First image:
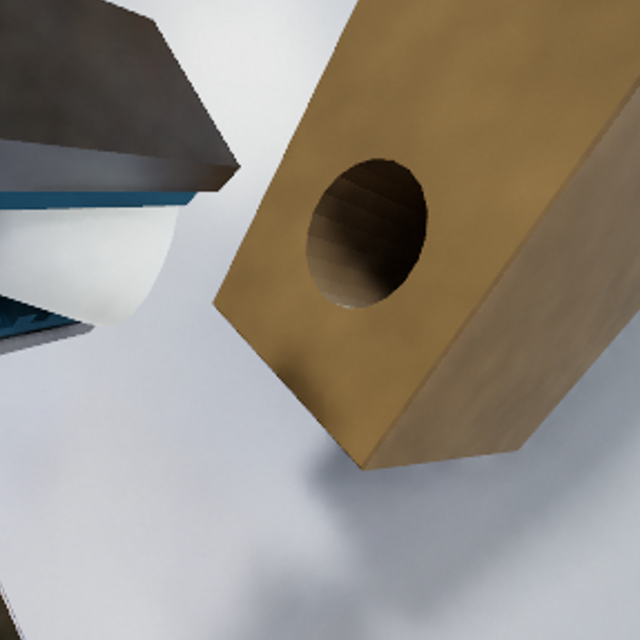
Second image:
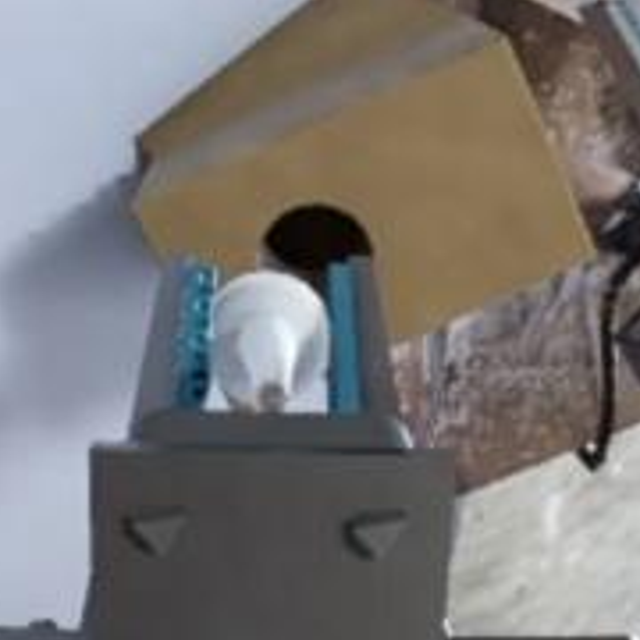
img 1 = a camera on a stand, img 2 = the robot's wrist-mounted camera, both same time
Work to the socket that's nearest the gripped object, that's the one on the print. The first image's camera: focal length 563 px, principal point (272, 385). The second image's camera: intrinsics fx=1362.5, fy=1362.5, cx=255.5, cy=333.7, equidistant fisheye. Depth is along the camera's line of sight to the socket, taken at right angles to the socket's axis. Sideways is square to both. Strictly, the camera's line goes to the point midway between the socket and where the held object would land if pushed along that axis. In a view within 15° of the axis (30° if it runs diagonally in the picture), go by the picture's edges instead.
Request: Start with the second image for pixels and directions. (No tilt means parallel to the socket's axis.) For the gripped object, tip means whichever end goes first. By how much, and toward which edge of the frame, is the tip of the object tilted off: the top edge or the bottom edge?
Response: 12° toward the bottom edge
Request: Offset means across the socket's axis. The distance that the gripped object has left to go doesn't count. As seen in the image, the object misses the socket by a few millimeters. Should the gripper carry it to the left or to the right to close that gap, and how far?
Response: To the right, 8.6 mm
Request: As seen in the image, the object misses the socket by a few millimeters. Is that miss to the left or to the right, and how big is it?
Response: To the left, 8.6 mm
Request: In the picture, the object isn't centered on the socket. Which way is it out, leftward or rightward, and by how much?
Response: Leftward, 8.6 mm
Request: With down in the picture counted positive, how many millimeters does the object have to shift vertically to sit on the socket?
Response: -3.4 mm
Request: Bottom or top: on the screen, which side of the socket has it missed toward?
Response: bottom
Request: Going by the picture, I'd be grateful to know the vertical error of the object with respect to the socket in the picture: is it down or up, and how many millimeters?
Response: Down, 3.4 mm
